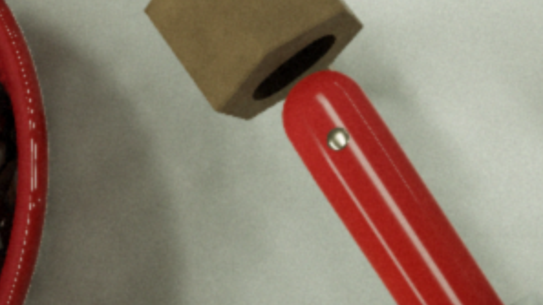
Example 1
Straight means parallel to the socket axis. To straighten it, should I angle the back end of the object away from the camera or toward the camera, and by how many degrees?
Away from the camera, 10 degrees

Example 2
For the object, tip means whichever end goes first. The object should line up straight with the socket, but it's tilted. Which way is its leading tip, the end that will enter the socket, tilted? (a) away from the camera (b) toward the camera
a

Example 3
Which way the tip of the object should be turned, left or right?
It should be turned to the left.

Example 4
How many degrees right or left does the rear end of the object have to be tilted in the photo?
3° right.

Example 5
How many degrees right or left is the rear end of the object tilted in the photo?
3° left.
